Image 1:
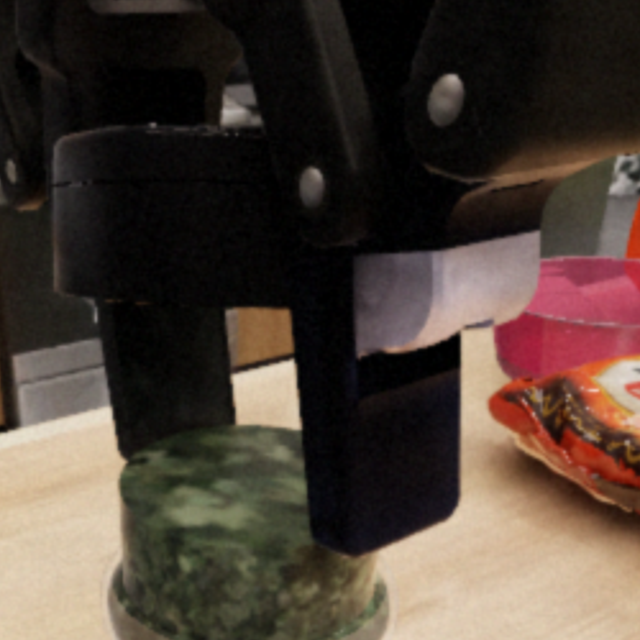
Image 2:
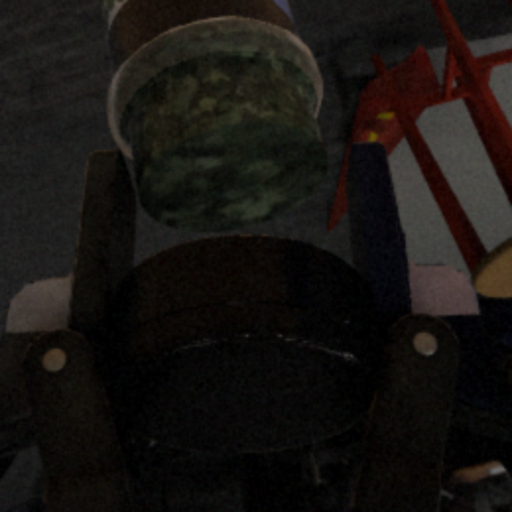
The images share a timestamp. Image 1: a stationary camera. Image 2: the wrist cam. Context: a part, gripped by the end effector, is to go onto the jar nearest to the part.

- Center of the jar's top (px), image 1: [250, 479]
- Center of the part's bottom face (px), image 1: [229, 295]
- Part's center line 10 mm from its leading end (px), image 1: [233, 221]
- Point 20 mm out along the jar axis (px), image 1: [255, 356]
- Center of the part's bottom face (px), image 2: [241, 309]
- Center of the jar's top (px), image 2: [234, 183]
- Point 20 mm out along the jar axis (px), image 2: [253, 265]
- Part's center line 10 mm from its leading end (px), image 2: [242, 356]
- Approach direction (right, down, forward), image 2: [-0.21, -0.84, 0.50]
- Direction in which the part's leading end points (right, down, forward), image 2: [-0.04, -0.77, 0.64]
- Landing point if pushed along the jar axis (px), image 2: [216, 191]
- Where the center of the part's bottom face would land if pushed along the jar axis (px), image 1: [226, 471]

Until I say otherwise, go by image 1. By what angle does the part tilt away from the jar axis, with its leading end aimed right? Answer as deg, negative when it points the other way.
-1.5

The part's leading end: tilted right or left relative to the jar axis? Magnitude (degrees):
Left, 1.5°

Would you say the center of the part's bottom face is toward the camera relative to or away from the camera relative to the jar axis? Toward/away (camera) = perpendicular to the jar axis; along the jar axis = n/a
Away

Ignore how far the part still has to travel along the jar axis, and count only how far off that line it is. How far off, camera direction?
2.4 mm too far from the camera.

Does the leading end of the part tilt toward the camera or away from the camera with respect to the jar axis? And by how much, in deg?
Toward, 13.0°

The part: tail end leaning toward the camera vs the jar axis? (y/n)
No
